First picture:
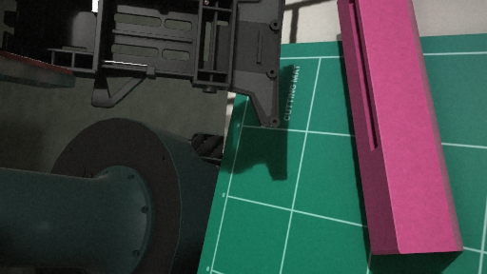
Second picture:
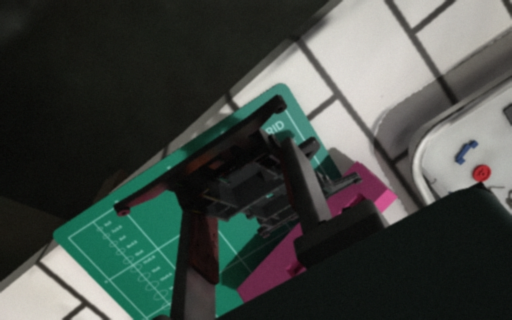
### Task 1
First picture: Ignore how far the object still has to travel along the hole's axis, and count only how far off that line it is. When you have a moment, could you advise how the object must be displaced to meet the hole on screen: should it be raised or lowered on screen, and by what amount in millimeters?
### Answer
Lowered, 10 mm
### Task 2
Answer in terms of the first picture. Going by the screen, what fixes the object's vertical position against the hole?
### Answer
Bring it lower
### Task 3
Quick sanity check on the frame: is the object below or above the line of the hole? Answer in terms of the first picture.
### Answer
Above
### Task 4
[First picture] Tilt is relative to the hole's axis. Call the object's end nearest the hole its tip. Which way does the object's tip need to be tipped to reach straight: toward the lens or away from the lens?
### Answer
Toward the lens, by 7°.
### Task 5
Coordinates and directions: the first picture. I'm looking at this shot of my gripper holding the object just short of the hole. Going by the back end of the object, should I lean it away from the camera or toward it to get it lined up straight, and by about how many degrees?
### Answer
Away from the camera, 7°
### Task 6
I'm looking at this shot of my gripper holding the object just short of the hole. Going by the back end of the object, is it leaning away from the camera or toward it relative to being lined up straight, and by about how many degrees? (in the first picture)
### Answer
Toward the camera, 7°
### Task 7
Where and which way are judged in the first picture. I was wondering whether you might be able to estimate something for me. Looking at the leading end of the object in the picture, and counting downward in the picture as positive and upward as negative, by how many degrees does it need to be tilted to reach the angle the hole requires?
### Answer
-8°
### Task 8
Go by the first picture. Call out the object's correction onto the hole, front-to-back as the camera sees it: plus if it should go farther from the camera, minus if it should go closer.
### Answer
-11 mm
